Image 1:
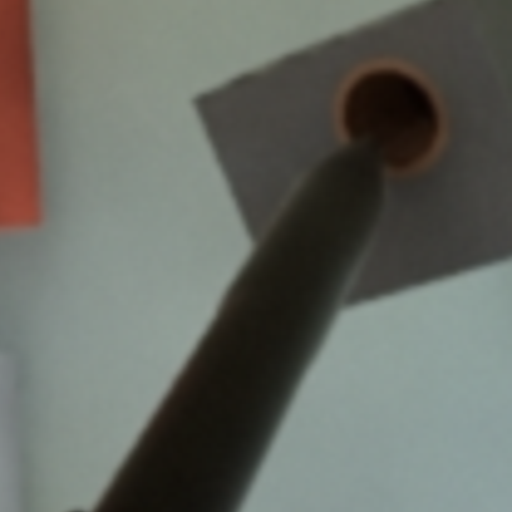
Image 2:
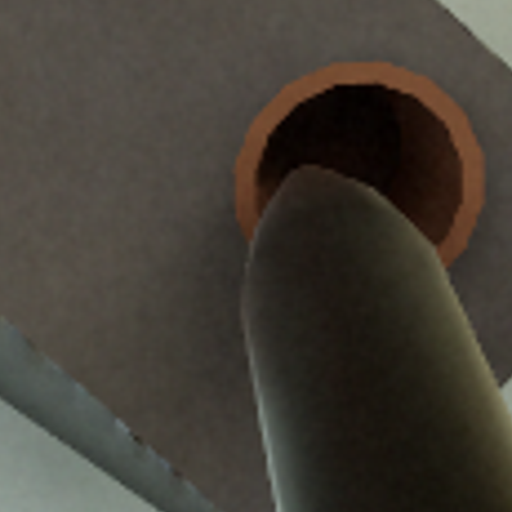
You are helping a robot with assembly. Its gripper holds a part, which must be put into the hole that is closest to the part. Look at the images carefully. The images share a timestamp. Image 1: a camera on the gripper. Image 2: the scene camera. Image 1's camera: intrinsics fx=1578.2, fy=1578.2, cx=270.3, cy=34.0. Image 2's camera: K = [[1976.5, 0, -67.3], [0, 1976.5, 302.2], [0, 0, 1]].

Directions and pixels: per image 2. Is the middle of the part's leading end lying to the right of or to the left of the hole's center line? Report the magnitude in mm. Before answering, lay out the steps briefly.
Leading end at [308, 188], hole at [358, 185]
Gap along the axis ≈ 2.8 mm
Pushed straight in, it lands at [302, 182]
Its miss has a component of 56.1 px to the left
Scale that way ≈ 15.73 px/mm
Offset = 56.1 / 15.73 = 3.6 mm
=> 3.6 mm left

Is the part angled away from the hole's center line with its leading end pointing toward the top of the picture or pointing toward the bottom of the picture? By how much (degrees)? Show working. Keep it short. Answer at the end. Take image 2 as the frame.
Leading end at [308, 188]
30 mm back along its center line: [376, 396]
If it were straight, that would be at [394, 272]
The difference has a component of 126.9 px toward the bottom of the picture
At about 20.26 px/mm, that's 126.9 / 20.26 = 6.3 mm
Its back end leans asin(6.3 / 30) = 12° that way, so its leading end points toward the top of the picture
=> 12° up

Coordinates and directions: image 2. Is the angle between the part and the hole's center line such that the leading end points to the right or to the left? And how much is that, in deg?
1° right
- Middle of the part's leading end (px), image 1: [369, 147]
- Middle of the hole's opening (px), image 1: [389, 119]
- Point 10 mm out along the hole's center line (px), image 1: [359, 139]
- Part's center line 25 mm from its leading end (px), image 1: [323, 228]
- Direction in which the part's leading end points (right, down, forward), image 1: [0.27, -0.30, 0.91]
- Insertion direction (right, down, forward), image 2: [0.05, -0.19, 0.98]
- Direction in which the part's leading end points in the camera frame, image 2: [0.06, -0.39, 0.92]
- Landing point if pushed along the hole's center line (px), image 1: [378, 141]

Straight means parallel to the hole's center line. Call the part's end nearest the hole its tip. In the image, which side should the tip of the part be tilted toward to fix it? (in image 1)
Right

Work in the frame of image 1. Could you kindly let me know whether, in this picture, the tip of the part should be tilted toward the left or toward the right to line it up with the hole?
The tip should be tilted toward the right.
